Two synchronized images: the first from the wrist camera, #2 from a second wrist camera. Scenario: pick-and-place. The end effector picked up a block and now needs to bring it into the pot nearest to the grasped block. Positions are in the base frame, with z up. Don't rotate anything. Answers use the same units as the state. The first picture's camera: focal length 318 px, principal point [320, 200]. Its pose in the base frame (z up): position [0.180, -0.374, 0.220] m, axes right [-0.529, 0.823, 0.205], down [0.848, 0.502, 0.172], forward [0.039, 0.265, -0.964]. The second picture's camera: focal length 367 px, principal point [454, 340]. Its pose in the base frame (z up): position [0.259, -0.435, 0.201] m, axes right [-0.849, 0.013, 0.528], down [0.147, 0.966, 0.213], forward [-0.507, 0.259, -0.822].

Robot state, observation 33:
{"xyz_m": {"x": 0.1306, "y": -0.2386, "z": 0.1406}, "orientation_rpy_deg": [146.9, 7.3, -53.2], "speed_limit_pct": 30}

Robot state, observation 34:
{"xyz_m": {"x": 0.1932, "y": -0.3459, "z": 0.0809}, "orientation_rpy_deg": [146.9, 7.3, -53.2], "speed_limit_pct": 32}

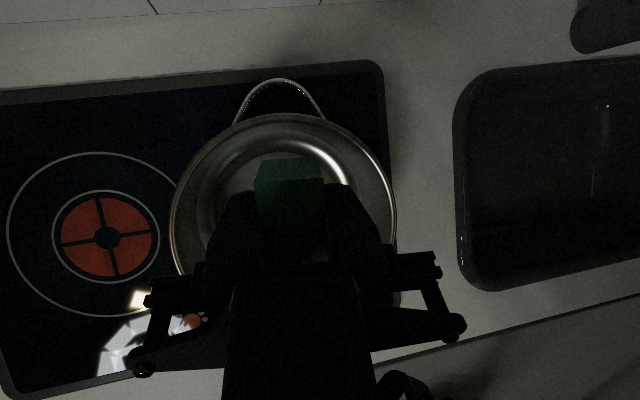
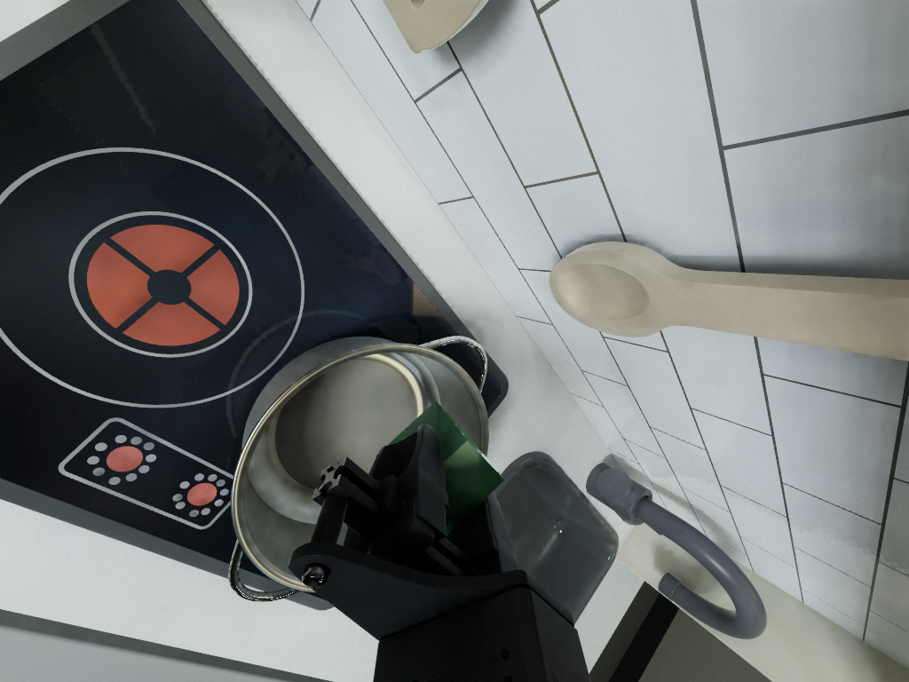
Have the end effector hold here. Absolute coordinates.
{"x": 0.1932, "y": -0.3459, "z": 0.0809}
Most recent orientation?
[146.9, 7.3, -53.2]
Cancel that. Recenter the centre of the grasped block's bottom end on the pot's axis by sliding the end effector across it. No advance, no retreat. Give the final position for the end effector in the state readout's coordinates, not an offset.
{"x": 0.2109, "y": -0.3347, "z": 0.0809}
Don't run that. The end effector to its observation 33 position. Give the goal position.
{"x": 0.1306, "y": -0.2386, "z": 0.1406}
